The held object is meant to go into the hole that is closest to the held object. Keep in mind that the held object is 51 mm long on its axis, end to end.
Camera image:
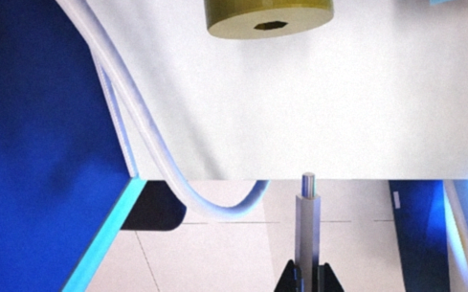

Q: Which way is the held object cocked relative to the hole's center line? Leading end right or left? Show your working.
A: Leading end at (308, 173)
20 mm back along its center line: (306, 258)
If it were straight, that would be at (319, 263)
The difference has a component of 11.8 px left
At about 4.45 px/mm, that's 11.8 / 4.45 = 2.7 mm
Its back end leans asin(2.7 / 20) = 8° that way, so its leading end points right
Answer: right
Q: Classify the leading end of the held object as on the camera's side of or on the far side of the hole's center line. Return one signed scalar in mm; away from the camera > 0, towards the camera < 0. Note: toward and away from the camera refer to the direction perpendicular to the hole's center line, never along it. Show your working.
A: Leading end at (308, 173), hole at (270, 25)
Gap along the axis ≈ 34.3 mm
Pushed straight in, it lands at (290, 22)
Its miss has a component of 0.8 px towards the camera
Scale that way ≈ 0.97 px/mm
Offset = 0.8 / 0.97 = 0.8 mm
Answer: -0.8
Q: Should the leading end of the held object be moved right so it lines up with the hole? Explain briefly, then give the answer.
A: Leading end at (308, 173), hole at (270, 25)
Gap along the axis ≈ 34.3 mm
Pushed straight in, it lands at (290, 22)
Its miss has a component of 19.9 px right
Scale that way ≈ 4.4 px/mm
Offset = 19.9 / 4.4 = 4.5 mm
Answer: no
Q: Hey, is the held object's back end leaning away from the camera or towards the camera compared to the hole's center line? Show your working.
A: Leading end at (308, 173)
20 mm back along its center line: (306, 258)
If it were straight, that would be at (319, 263)
The difference has a component of 4.7 px away from the camera
At about 1.79 px/mm, that's 4.7 / 1.79 = 2.6 mm
Its back end leans asin(2.6 / 20) = 7° that way, so its leading end points towards the camera
Answer: away
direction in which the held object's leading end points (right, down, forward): [0.01, -0.99, -0.11]
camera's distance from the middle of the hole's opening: 8.9 cm
